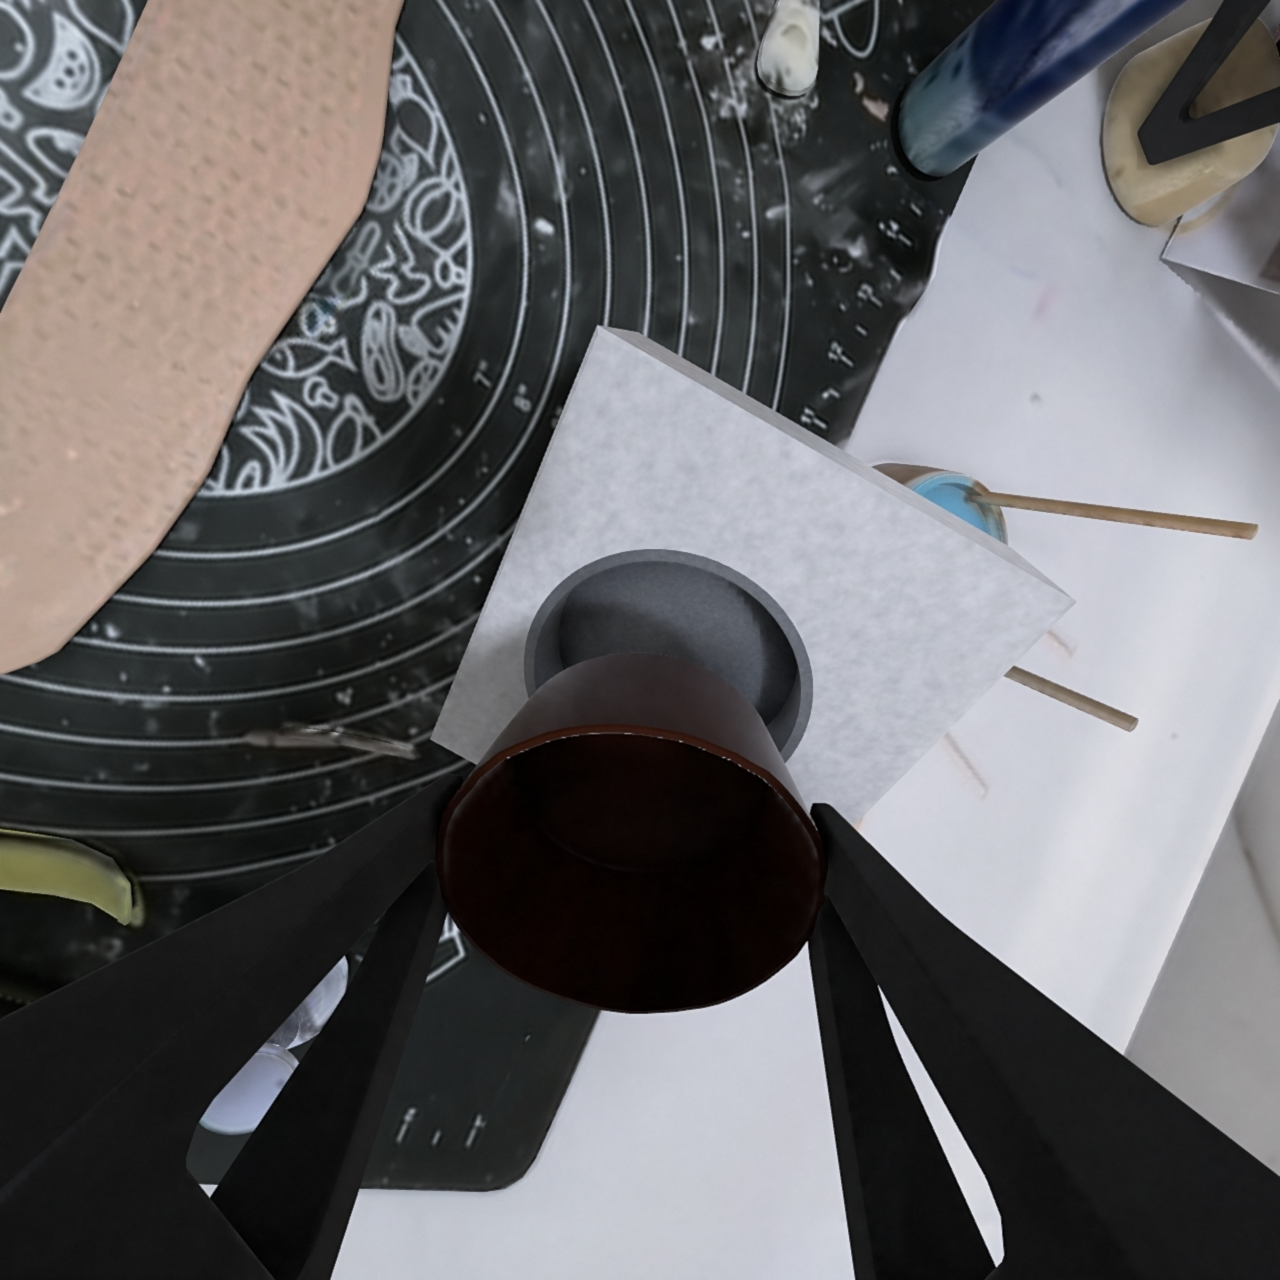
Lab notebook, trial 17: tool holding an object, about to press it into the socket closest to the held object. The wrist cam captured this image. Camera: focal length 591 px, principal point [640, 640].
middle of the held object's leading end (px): [640, 767]
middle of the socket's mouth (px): [661, 690]
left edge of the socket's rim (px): [535, 646]
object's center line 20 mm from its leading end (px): [633, 836]
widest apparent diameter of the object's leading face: 264 px
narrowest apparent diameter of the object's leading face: 214 px
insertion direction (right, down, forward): [0.21, -0.42, 0.88]
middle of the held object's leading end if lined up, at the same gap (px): [647, 730]
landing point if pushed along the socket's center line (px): [654, 725]
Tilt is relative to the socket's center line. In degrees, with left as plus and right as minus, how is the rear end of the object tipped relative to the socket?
-8°
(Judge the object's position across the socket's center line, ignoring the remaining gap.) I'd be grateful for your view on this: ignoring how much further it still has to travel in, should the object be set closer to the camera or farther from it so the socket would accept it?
closer
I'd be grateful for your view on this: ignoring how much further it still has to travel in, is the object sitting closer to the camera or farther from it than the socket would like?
farther
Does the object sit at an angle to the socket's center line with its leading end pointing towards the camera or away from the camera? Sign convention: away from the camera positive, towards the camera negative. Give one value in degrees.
2
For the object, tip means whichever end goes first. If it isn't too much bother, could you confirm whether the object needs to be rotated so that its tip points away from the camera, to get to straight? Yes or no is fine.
No
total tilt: 8°
